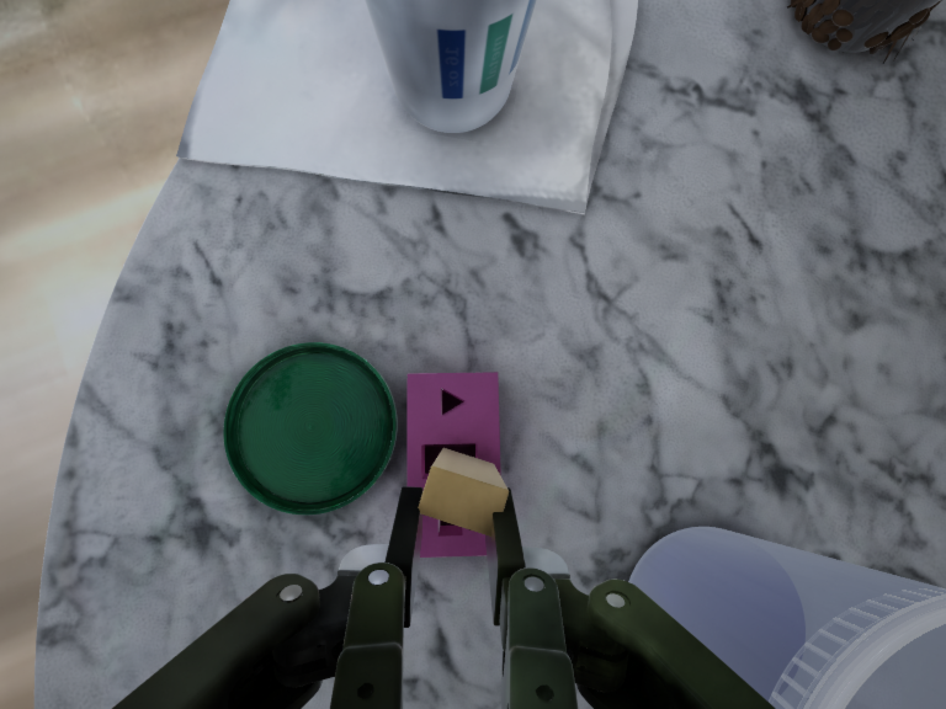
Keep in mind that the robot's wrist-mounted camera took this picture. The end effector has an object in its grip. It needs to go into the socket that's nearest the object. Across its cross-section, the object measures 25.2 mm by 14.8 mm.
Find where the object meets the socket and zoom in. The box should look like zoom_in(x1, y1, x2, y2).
zoom_in(370, 390, 520, 540)
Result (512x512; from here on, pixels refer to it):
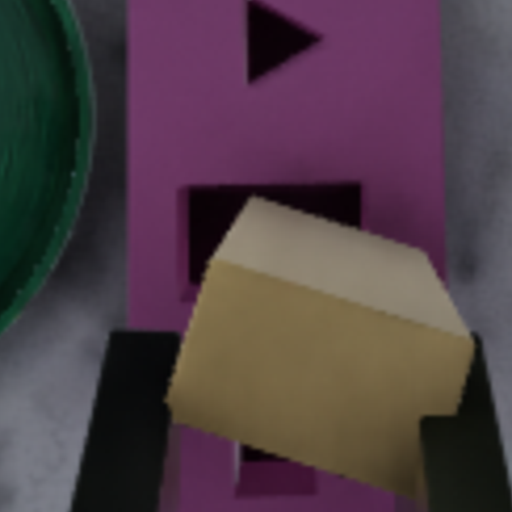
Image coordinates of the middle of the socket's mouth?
x=272, y=242
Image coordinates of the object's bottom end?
x=321, y=275
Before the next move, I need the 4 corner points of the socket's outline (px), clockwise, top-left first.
x=176, y=186, x=366, y=182, x=368, y=298, x=177, y=303
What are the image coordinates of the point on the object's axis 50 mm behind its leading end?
x=320, y=335
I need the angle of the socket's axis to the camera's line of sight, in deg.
6°
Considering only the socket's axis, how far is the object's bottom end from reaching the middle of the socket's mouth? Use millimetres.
Hard to tell from nearly end-on: roughly 0 to 5 mm. A side view would settle it.
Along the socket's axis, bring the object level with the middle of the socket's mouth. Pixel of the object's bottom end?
x=321, y=273
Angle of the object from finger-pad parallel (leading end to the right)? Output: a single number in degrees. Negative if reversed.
+2
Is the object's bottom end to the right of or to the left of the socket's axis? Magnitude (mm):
Right, 6.8 mm
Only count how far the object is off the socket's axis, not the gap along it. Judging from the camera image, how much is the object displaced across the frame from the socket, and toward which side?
6.8 mm toward the right
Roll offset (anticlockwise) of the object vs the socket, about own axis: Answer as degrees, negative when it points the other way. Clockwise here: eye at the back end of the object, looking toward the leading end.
-19
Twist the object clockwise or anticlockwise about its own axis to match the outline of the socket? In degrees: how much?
Anticlockwise, 19°
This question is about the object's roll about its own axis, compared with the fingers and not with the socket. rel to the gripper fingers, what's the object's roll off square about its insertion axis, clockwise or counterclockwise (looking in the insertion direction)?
clockwise
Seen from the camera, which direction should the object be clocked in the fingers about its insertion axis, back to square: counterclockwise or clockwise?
counterclockwise
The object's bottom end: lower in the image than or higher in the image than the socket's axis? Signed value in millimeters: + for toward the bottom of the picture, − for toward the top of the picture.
+4.3
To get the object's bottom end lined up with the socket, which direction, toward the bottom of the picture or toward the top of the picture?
Up
